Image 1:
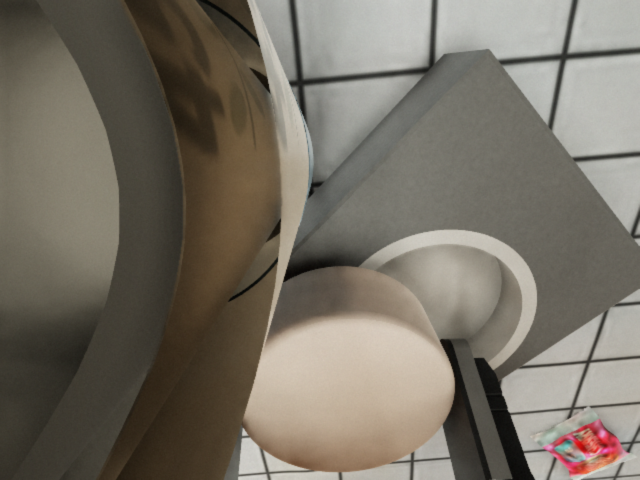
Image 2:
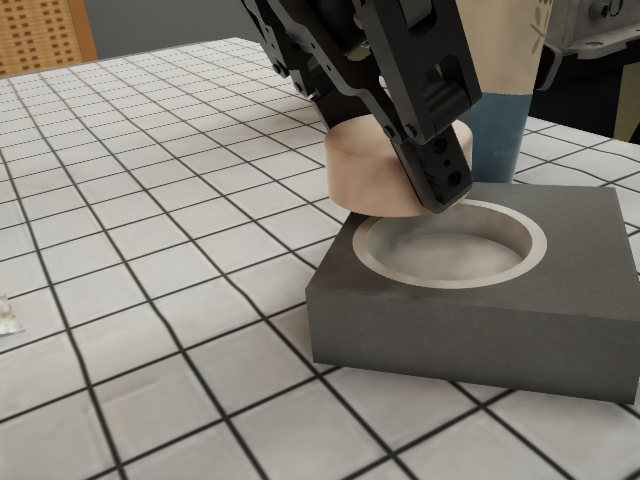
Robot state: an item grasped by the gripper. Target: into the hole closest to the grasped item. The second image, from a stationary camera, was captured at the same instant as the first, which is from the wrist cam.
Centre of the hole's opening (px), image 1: [432, 322]
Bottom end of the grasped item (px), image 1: [338, 344]
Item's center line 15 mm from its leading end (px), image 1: [342, 377]
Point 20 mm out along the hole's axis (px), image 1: [452, 362]
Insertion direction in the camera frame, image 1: [-0.03, -0.44, 0.90]
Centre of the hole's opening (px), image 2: [446, 237]
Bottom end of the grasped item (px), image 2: [397, 186]
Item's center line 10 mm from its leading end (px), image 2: [397, 166]
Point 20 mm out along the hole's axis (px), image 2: [447, 192]
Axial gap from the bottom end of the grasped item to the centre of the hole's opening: 9.9 mm
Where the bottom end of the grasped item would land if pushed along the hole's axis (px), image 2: [398, 206]
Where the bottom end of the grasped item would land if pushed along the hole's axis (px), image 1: [336, 325]
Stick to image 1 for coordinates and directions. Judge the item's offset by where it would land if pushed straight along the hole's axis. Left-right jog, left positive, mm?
-35.0 mm
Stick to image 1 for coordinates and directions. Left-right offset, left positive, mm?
35.0 mm
